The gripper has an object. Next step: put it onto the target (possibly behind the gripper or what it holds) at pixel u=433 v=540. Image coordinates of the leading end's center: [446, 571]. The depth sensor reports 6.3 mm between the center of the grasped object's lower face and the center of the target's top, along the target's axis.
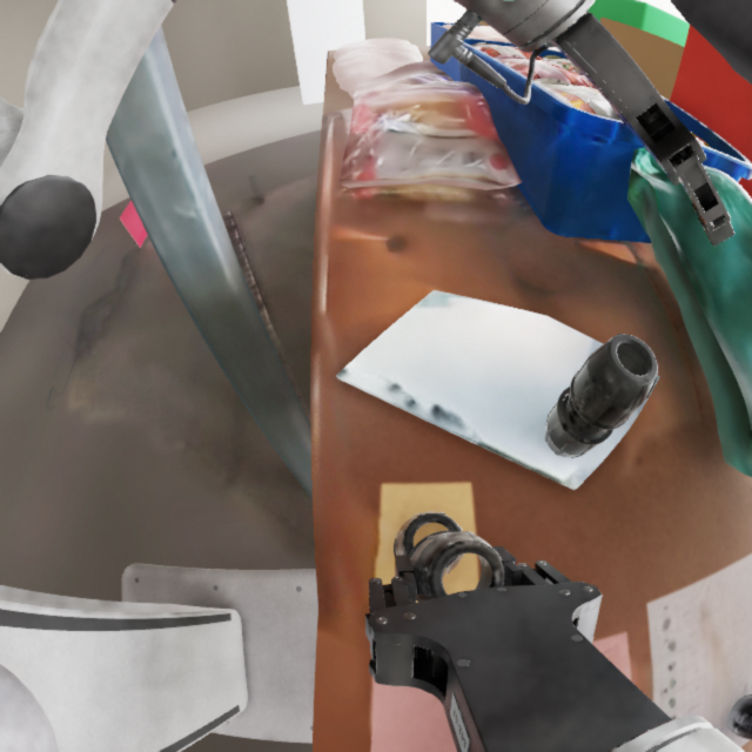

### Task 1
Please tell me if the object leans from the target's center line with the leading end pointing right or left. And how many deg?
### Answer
5° left
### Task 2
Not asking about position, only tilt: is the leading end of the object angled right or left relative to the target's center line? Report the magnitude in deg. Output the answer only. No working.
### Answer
5° left
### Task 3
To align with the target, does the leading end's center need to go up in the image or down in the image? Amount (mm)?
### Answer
18.6 mm up
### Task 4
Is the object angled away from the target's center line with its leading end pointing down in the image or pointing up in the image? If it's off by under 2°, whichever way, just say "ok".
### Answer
Up
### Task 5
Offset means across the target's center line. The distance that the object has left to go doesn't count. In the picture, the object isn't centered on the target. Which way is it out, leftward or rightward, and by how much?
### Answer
Rightward, 6.2 mm
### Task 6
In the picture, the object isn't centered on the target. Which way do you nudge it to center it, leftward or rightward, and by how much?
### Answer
Leftward, 6.2 mm
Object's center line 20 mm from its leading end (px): [455, 573]
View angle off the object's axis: 13°
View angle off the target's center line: 8°
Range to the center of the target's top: 22.3 cm
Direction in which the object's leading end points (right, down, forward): [-0.03, 0.43, 0.90]
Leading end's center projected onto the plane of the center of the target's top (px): [445, 571]
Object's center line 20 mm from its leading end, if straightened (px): [451, 569]
